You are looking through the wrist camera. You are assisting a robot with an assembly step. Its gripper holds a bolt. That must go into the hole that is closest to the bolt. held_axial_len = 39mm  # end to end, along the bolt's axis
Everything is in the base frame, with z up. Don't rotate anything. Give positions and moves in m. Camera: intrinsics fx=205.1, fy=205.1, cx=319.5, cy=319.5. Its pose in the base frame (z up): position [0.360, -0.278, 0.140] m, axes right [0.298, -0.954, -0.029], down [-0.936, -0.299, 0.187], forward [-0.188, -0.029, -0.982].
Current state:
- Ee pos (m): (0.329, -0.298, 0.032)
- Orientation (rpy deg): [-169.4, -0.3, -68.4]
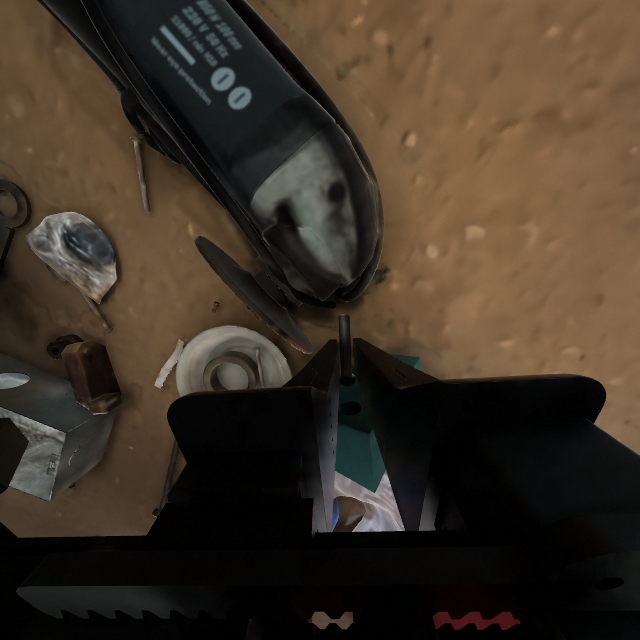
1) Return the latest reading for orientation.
[-169.4, -0.3, -68.4]

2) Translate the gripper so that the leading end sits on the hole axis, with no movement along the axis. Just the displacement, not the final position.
(0.000, 0.000, 0.000)

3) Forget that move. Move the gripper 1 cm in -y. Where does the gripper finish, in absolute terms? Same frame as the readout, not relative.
(0.329, -0.308, 0.032)
